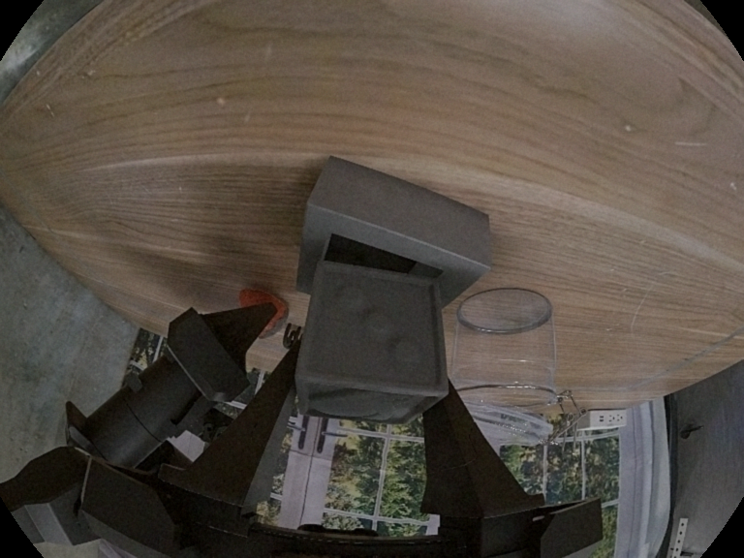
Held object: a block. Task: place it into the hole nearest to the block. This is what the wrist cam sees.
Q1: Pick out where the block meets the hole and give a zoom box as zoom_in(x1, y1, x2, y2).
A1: zoom_in(240, 190, 510, 460)
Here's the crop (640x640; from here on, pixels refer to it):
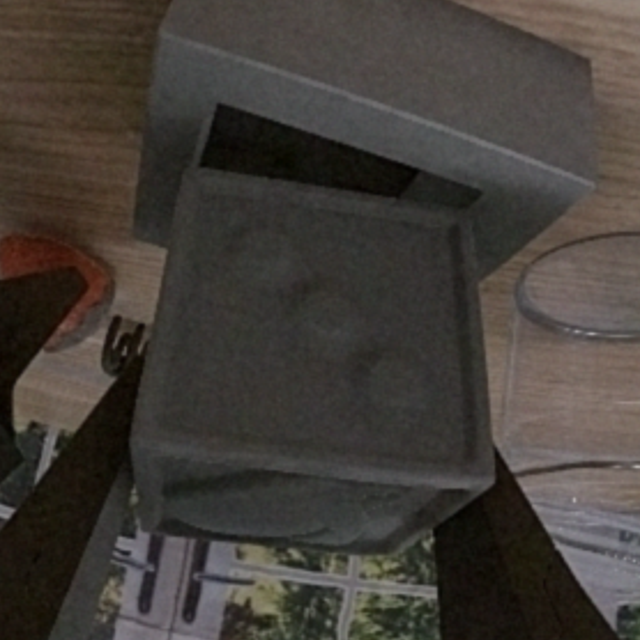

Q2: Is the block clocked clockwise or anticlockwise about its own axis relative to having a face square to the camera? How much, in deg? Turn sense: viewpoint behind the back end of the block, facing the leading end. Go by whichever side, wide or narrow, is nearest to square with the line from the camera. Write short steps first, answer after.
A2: Across its leading end, its midline runs from (178, 249) to (427, 285)
Square to the camera, that would run from (179, 260) to (431, 275)
So it's rolled about 8° clockwise
Final answer: clockwise, 8°

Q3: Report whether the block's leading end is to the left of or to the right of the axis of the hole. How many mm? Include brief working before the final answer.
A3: Leading end at (305, 268), hole at (311, 214)
Gap along the axis ≈ 12.1 mm
Pushed straight in, it lands at (316, 221)
Its miss has a component of 6.1 px to the right
Scale that way ≈ 4.53 px/mm
Offset = 6.1 / 4.53 = 1.3 mm
Final answer: right, 1.3 mm

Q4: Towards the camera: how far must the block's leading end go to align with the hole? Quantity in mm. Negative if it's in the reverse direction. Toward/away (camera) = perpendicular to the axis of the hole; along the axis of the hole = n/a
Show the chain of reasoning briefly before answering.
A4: Leading end at (305, 268), hole at (311, 214)
Gap along the axis ≈ 12.1 mm
Pushed straight in, it lands at (316, 221)
Its miss has a component of 5.5 px further from the camera
Scale that way ≈ 2.29 px/mm
Offset = 5.5 / 2.29 = 2.4 mm
Final answer: 2.4

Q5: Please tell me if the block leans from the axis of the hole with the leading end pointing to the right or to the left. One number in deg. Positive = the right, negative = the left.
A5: -7

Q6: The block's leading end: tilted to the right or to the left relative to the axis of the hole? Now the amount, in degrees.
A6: left, 7°

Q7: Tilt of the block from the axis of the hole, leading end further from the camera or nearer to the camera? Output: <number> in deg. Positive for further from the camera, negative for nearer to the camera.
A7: 10

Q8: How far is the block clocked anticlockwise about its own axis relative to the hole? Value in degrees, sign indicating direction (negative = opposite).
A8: 6

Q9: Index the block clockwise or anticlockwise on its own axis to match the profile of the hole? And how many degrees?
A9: clockwise, 6°
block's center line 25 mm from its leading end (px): (299, 372)
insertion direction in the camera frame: [0.19, -0.84, 0.52]
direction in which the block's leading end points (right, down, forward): [0.04, -0.76, 0.65]
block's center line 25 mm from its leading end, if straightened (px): (281, 377)
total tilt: 12°
